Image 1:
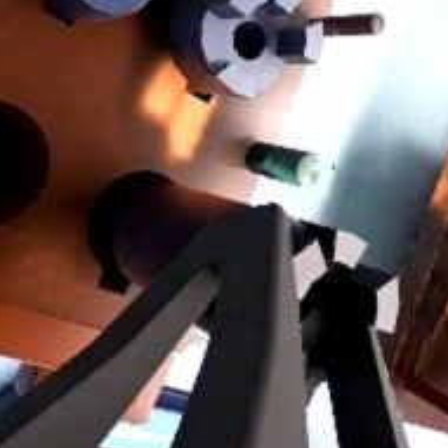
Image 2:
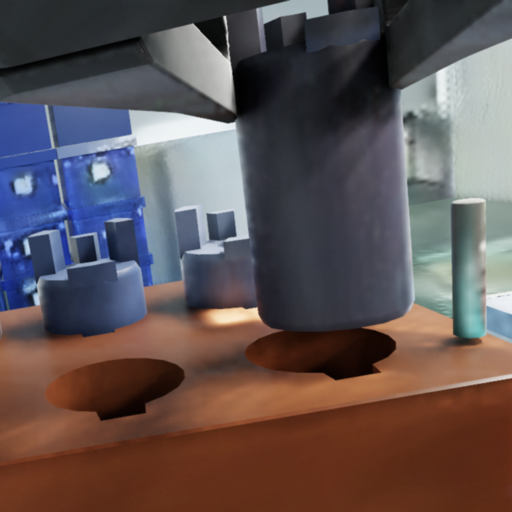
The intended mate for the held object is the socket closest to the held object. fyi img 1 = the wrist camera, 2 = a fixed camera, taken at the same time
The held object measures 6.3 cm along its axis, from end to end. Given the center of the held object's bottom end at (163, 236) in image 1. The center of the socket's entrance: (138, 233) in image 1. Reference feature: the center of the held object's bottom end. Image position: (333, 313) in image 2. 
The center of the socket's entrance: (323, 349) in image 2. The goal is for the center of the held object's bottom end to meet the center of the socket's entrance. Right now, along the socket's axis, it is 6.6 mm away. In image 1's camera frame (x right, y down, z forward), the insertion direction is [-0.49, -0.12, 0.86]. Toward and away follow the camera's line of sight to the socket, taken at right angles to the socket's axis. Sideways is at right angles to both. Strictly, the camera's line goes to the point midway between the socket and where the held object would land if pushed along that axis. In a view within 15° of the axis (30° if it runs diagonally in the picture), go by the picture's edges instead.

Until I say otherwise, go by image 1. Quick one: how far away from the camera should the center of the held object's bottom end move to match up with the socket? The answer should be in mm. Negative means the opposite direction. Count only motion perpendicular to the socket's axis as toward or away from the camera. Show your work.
Image 1: leading end at (163, 236), socket at (138, 233)
Image 2: leading end at (333, 313), socket at (323, 349)
Let g be the gap along the axis, d the offset away from image 1's camera, and s the offset downward in image 1
s ≈ -2.6 mm
In image 1 it looks 5.9 mm out along the axis: 0.49 g + 0.87 d + 0.01 s = 5.9
In image 2 it looks 7.3 mm out along the axis: 0.94 g + 0.08 d - 0.32 s = 7.3
Solving: g = 6.6 mm, d = 3.1 mm
Answer: -3.1
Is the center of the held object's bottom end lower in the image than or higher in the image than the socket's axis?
higher
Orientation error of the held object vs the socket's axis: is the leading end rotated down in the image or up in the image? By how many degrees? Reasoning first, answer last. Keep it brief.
Leading end at (163, 236)
50 mm back along its center line: (288, 294)
If it were straight, that would be at (286, 305)
The difference has a component of 11.3 px up in the image
At about 5.49 px/mm, that's 11.3 / 5.49 = 2.1 mm
Its back end leans asin(2.1 / 50) = 2° that way, so its leading end points down in the image
Answer: down, 2°
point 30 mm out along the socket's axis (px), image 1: (195, 267)
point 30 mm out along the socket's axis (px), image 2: (313, 202)
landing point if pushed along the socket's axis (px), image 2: (336, 343)
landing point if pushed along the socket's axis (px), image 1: (152, 230)
